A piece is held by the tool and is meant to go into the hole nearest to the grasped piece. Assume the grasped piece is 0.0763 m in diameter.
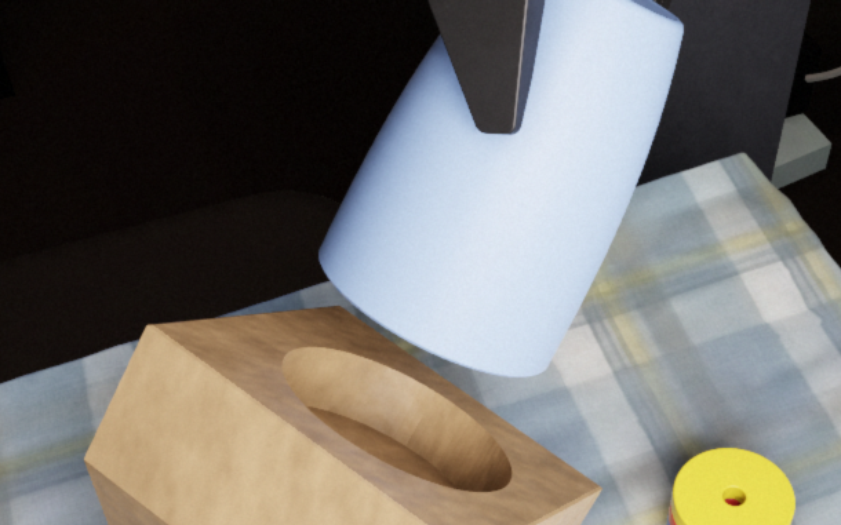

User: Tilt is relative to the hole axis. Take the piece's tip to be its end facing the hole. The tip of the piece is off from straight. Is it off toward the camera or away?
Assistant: away

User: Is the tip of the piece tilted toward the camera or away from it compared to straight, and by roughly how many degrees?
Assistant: Away from the camera, 3°

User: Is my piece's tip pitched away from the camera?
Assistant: Yes.

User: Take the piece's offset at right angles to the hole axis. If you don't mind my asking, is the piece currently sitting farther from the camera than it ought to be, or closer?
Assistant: farther

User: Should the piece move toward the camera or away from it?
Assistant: toward

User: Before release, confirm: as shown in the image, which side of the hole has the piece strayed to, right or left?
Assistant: Left
